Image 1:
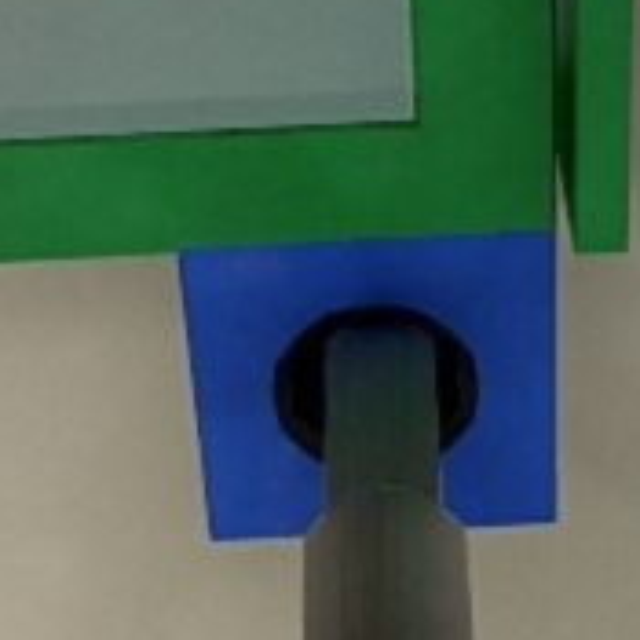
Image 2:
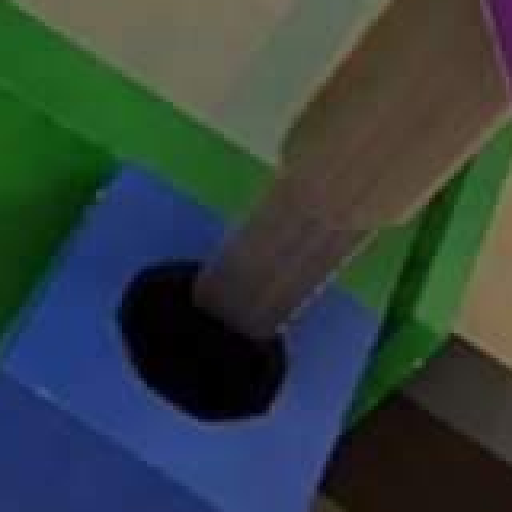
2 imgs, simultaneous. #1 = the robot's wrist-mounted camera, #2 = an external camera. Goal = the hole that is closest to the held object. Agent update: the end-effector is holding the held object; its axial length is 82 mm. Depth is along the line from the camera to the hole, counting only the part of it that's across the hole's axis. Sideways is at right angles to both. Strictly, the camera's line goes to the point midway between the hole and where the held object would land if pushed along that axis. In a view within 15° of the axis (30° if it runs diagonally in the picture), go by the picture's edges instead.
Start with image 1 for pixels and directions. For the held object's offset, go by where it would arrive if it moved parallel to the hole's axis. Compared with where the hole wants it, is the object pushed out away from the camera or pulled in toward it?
Pulled in

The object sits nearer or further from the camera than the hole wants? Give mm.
Nearer, 4.4 mm.

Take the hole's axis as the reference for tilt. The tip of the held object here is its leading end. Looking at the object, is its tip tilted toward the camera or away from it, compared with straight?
toward

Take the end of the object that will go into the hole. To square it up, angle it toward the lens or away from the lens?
Away from the lens
